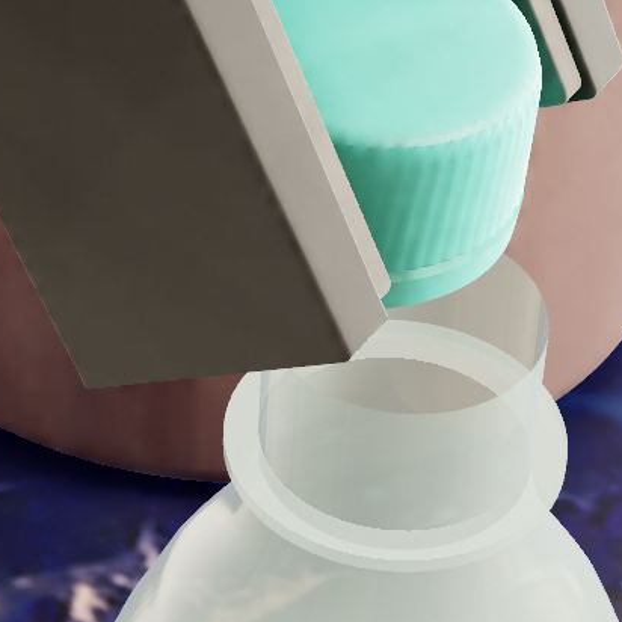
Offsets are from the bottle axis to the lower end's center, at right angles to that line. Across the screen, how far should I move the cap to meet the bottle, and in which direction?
7.9 mm to the right
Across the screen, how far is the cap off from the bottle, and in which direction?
7.9 mm to the left
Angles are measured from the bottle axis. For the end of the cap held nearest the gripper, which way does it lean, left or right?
right
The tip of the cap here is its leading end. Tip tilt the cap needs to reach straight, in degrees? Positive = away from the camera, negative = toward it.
+2°
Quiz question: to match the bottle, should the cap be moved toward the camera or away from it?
Toward it
